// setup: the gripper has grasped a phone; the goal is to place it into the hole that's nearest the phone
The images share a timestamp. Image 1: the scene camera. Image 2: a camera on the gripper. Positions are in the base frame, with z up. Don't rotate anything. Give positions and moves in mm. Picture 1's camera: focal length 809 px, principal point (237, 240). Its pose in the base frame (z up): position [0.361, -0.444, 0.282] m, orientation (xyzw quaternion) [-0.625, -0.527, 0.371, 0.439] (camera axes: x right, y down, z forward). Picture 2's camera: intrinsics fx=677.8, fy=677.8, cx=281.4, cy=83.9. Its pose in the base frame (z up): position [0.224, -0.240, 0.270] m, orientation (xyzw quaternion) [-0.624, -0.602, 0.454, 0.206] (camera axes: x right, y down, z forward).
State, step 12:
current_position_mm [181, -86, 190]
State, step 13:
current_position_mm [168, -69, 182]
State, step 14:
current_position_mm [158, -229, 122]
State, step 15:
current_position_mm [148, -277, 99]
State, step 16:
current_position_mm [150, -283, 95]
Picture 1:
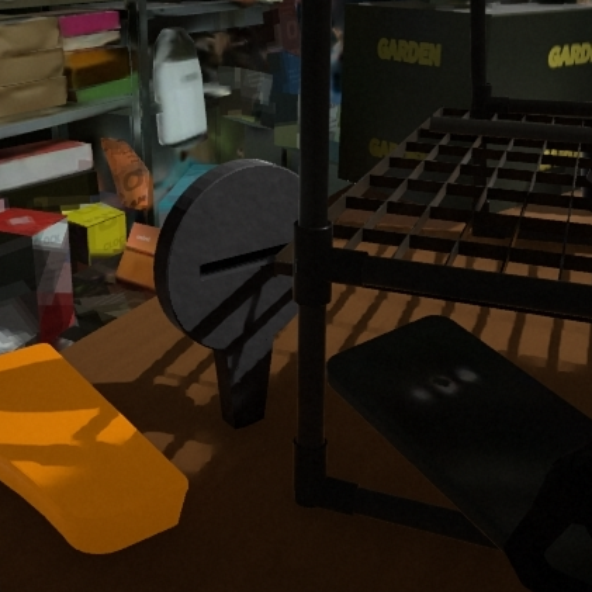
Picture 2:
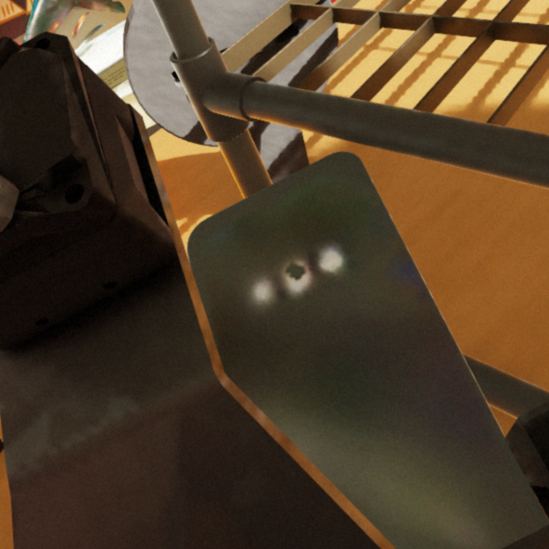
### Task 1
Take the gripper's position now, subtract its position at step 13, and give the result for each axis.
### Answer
[-18, -214, -87]

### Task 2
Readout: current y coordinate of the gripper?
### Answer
-283 mm

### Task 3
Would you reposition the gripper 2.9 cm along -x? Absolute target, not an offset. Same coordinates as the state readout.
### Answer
[121, -283, 95]

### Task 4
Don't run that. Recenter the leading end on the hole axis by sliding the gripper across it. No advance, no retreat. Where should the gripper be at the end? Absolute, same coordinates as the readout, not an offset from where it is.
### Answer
[144, -270, 93]
